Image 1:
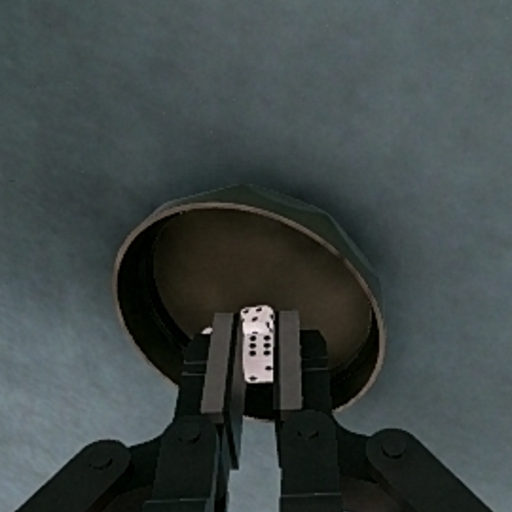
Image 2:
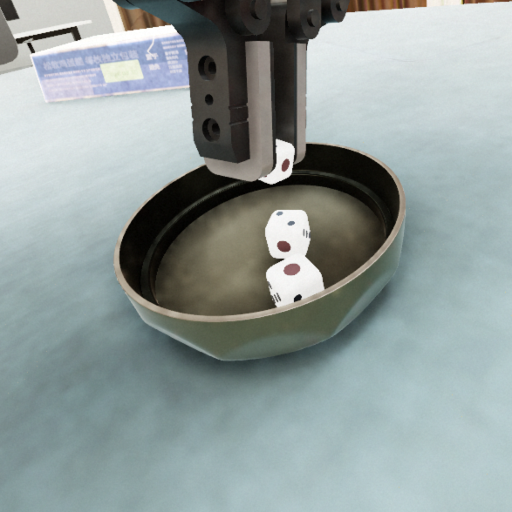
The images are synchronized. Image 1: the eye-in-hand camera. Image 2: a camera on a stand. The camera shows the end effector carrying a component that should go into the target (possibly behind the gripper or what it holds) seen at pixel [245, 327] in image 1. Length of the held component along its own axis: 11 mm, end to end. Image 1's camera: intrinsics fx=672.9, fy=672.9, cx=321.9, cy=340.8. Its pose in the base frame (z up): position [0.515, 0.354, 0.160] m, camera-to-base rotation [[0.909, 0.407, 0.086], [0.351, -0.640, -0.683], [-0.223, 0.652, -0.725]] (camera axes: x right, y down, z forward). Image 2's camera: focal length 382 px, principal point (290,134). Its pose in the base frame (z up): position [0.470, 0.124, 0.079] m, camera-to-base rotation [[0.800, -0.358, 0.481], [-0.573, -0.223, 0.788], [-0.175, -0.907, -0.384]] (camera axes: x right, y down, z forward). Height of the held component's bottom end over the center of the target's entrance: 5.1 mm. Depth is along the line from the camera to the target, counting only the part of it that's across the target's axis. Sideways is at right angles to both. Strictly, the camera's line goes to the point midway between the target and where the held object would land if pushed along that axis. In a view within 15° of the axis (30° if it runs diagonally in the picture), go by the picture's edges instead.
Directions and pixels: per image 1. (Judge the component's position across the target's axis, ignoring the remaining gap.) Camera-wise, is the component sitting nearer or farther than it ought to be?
nearer
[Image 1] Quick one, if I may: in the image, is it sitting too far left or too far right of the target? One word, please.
right
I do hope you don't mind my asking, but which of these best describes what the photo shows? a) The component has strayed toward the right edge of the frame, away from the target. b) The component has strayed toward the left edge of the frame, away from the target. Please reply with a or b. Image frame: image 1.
a
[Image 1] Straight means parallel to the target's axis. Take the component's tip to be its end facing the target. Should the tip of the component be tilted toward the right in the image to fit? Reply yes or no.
yes
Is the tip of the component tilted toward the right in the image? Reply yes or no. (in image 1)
no
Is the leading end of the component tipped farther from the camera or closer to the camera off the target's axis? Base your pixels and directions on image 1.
Closer
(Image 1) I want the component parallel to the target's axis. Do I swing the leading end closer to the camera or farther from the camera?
Farther
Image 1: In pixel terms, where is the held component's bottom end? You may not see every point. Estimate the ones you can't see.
(261,341)
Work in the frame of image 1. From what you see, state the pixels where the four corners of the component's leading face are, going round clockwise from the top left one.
(241,330), (279,329), (281,352), (244,353)
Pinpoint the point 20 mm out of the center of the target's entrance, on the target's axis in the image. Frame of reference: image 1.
(222,374)
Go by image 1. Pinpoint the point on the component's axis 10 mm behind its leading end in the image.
(260,370)
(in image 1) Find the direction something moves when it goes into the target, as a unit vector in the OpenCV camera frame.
[0.22, -0.65, 0.73]
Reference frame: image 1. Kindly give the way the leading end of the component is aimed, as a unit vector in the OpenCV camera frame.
[-0.04, -0.79, 0.61]
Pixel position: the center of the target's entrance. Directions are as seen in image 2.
(259,202)
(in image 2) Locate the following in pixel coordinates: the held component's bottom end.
(268,176)
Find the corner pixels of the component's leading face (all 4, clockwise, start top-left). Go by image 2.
(243,175), (265,167), (293,178), (271,187)
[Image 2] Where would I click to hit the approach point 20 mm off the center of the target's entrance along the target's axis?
(244,141)
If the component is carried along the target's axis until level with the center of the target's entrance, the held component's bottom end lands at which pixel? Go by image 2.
(271,191)
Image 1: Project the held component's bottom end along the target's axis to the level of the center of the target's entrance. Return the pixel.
(266,330)
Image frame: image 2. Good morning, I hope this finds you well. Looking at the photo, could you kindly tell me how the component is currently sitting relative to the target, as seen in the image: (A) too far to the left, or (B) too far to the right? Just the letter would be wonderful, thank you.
B
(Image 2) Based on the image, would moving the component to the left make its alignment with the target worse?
No
